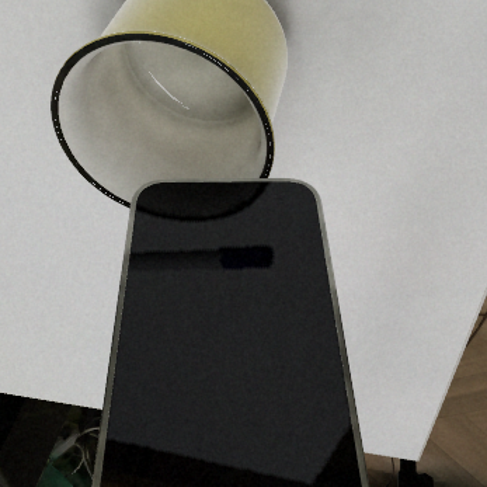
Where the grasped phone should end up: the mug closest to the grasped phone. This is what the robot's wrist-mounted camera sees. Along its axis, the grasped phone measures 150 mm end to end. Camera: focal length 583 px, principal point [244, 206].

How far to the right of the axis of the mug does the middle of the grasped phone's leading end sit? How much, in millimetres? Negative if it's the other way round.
32

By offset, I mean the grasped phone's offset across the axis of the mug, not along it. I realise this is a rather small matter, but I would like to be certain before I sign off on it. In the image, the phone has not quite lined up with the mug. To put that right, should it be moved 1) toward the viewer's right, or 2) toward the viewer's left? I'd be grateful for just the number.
2

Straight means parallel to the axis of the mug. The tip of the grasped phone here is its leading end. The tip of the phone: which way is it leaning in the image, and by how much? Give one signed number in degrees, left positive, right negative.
12.8°

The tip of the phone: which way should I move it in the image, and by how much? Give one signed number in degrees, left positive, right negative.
-12.8°

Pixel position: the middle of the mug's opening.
[159, 140]

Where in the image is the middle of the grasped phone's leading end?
[226, 184]

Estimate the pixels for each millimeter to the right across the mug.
2.4

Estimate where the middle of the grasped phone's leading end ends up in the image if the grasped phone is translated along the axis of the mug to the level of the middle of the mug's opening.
[232, 165]

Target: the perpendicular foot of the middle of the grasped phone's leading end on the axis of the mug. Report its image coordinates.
[151, 158]
